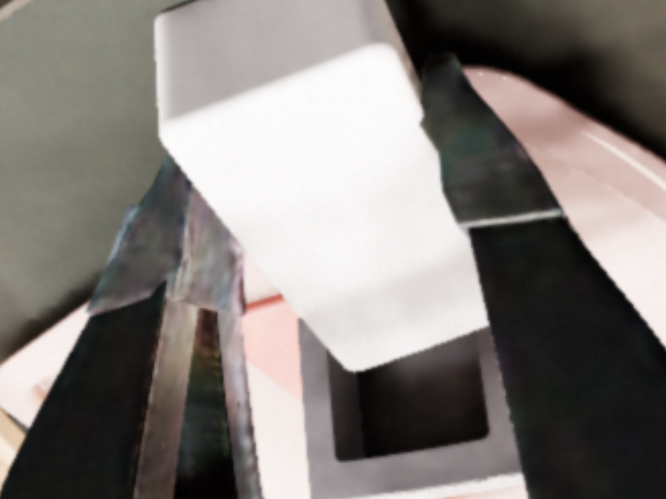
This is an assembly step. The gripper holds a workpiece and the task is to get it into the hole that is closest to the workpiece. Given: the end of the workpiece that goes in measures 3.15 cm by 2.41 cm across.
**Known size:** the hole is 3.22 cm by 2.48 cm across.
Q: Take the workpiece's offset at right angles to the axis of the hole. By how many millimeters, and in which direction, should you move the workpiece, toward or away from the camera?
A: 0.8 mm away from the camera

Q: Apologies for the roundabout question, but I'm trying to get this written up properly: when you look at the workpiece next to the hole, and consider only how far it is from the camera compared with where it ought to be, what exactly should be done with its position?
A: Move it farther from the camera

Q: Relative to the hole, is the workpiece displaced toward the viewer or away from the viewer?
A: Toward the viewer

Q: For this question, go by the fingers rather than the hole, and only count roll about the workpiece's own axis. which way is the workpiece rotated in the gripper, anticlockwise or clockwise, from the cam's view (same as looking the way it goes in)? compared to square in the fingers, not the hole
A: anticlockwise

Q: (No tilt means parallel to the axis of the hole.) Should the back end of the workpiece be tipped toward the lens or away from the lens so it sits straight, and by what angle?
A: Away from the lens, 6.2°

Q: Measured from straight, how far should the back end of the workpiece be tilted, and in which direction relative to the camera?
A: 6.2°, away from the camera

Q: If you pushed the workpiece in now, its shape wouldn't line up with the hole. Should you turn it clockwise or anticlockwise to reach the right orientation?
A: Turn it clockwise.

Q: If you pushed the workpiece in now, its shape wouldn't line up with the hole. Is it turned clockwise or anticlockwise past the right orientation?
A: It's turned anticlockwise past it.

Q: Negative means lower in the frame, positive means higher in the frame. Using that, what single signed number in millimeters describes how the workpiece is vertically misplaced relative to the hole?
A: +17.9 mm

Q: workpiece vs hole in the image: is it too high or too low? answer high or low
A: high

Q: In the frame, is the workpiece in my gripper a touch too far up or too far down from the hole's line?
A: up

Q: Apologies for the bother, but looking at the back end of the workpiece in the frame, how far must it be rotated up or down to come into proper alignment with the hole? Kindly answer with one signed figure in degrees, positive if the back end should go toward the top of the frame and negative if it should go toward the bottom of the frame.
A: -18.2°

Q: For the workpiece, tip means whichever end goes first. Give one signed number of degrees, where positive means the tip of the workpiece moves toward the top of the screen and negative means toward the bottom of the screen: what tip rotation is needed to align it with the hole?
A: 18.2
